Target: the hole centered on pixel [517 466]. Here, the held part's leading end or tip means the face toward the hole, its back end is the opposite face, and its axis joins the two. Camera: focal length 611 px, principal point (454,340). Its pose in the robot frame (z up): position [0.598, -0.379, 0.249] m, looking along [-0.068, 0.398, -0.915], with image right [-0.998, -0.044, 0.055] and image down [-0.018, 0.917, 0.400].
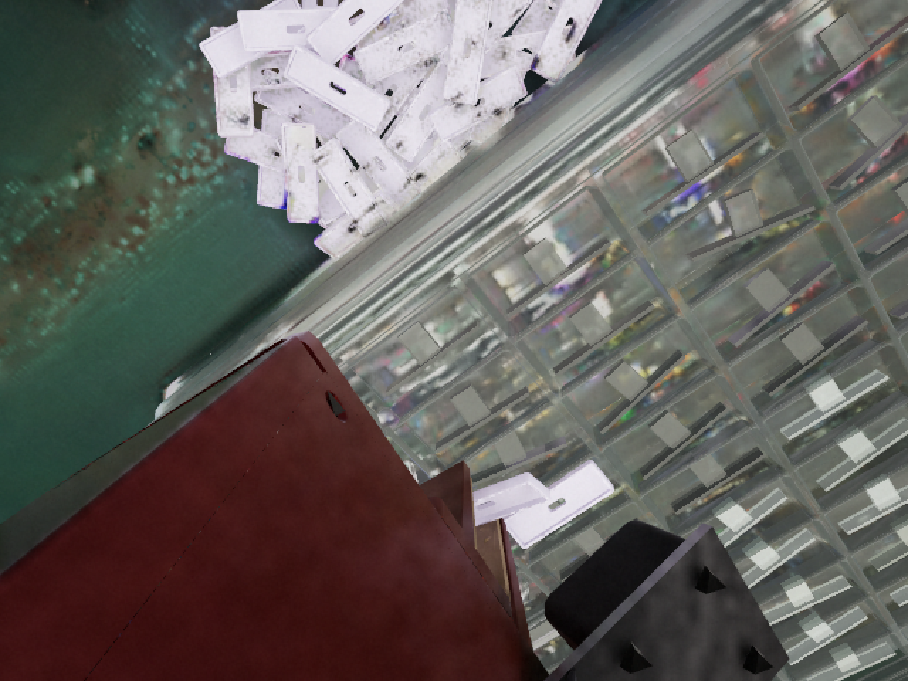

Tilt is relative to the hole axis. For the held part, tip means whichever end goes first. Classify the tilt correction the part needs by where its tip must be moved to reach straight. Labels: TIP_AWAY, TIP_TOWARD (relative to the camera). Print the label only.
TIP_AWAY
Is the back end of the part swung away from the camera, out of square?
Yes
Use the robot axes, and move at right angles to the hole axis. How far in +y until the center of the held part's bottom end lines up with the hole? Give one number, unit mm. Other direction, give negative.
-1
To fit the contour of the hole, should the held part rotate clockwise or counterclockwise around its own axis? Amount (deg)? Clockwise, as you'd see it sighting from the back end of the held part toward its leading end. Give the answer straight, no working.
0°
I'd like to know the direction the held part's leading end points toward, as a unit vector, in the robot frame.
[-0.07, -0.37, -0.93]
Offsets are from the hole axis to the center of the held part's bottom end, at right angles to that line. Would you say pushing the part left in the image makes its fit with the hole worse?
Yes
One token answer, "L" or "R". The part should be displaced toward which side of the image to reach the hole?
R
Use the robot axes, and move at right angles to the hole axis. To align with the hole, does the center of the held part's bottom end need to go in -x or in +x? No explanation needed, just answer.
-x
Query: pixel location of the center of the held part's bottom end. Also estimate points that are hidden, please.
(485,500)
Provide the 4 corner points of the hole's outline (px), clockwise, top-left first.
(442,480), (553,404), (592,452), (483,522)
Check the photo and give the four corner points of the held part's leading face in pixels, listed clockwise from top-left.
(422,509), (528,470), (551,490), (447,526)
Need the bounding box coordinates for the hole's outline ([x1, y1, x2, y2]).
[442, 404, 592, 522]
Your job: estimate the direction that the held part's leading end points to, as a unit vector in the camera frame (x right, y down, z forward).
[0.03, -0.71, 0.71]
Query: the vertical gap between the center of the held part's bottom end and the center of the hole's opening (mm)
14 mm
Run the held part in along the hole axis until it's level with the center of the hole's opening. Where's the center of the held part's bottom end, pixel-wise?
(480,469)
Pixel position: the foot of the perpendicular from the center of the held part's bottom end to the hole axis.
(524,496)
